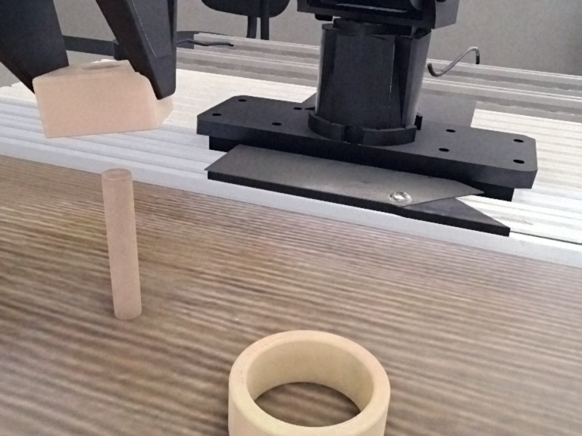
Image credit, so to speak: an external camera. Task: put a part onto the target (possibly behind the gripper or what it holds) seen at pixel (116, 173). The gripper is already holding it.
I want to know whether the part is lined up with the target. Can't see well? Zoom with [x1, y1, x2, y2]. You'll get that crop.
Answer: [50, 30, 240, 220]
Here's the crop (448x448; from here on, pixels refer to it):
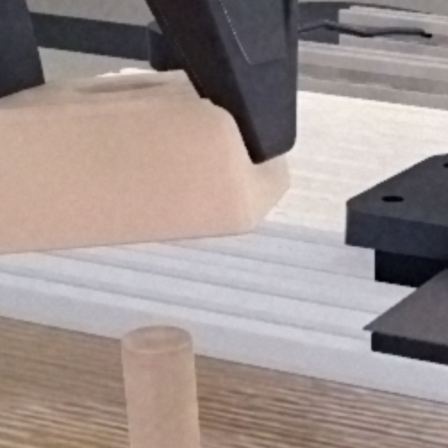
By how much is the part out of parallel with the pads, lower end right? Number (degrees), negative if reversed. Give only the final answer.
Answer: -1
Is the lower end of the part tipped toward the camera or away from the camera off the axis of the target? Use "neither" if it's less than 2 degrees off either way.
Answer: Toward
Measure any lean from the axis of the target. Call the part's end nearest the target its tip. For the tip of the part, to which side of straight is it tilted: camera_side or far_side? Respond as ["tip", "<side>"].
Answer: ["tip", "camera_side"]
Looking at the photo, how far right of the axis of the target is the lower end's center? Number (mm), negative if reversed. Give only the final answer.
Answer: +0.5
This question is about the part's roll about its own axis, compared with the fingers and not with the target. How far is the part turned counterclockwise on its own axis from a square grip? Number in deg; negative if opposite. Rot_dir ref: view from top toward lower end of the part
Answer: +10
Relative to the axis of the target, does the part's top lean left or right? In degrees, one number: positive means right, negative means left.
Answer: -6
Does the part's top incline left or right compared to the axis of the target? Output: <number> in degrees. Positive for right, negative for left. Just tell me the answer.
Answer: -6
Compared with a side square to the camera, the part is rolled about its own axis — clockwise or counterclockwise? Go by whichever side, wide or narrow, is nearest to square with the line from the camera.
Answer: Clockwise
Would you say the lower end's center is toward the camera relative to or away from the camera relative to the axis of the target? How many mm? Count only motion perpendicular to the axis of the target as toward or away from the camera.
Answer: Away, 2.0 mm
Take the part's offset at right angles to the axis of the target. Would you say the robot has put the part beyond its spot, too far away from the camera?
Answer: Yes
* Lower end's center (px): [151, 217]
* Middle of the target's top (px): [156, 336]
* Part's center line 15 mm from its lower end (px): [127, 92]
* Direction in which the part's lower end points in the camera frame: [0.08, 0.93, 0.37]
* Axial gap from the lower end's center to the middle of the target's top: 14.7 mm
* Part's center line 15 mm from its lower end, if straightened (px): [142, 93]
